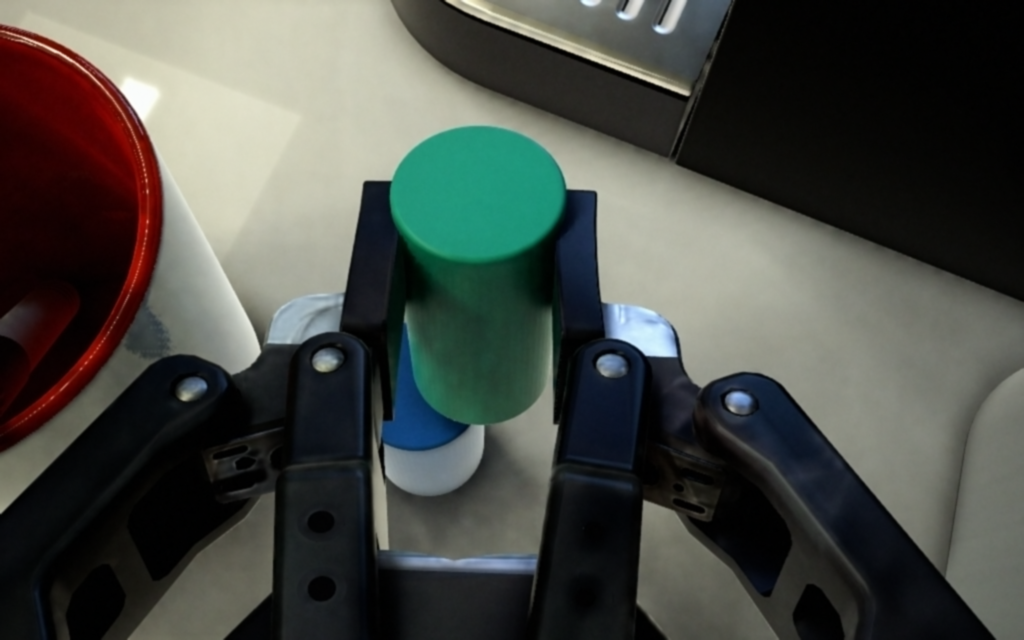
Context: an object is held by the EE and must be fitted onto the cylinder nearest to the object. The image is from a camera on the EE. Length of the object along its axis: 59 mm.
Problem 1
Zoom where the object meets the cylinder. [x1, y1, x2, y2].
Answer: [290, 140, 740, 590]
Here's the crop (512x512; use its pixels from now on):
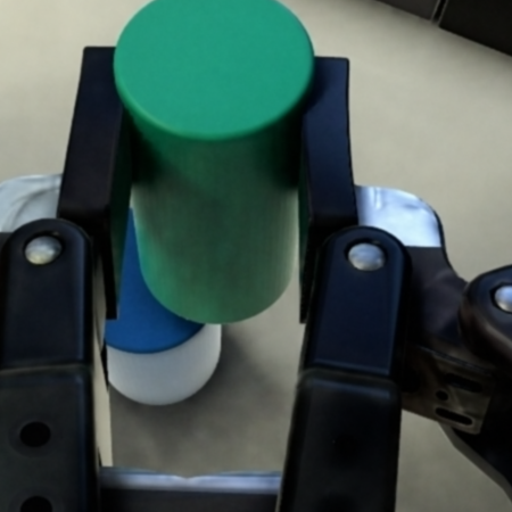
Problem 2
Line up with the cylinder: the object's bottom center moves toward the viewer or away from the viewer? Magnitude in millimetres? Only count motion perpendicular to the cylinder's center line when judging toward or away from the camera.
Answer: 1 mm toward
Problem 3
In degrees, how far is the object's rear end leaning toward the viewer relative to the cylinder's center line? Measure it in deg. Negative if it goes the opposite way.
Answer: -13
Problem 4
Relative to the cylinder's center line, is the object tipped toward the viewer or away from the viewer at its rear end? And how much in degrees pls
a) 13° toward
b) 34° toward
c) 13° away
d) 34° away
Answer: c
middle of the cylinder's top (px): [144, 277]
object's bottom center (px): [218, 256]
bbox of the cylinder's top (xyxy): [68, 204, 221, 353]
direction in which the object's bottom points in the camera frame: [-0.01, 0.53, 0.85]
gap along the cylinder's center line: 6 mm
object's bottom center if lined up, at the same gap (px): [142, 268]
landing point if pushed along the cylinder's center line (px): [218, 264]
